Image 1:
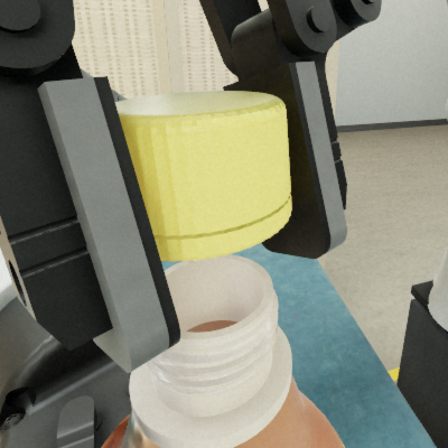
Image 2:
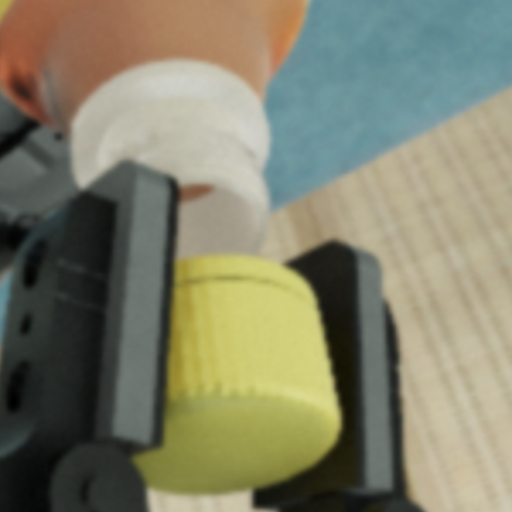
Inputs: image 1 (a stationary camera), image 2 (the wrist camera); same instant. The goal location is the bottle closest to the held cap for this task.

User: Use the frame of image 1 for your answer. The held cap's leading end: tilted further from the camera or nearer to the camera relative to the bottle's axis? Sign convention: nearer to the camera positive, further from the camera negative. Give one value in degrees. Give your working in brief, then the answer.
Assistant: Leading end at (207, 217)
20 mm back along its center line: (194, 109)
If it were straight, that would be at (201, 110)
The difference has a component of 2.3 px further from the camera
At about 1.42 px/mm, that's 2.3 / 1.42 = 1.6 mm
Its tail end leans asin(1.6 / 20) = 5° that way, so its leading end points nearer to the camera
Answer: 5
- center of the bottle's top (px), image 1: (210, 290)
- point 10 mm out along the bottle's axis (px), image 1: (207, 247)
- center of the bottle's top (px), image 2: (189, 236)
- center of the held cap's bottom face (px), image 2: (206, 318)
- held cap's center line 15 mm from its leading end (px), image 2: (219, 411)
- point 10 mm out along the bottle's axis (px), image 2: (199, 285)
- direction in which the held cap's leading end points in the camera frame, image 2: [-0.11, -0.69, 0.72]
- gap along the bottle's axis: 16.4 mm
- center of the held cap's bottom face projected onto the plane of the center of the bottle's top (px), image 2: (188, 234)
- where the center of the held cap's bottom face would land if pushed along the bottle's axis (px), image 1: (212, 290)
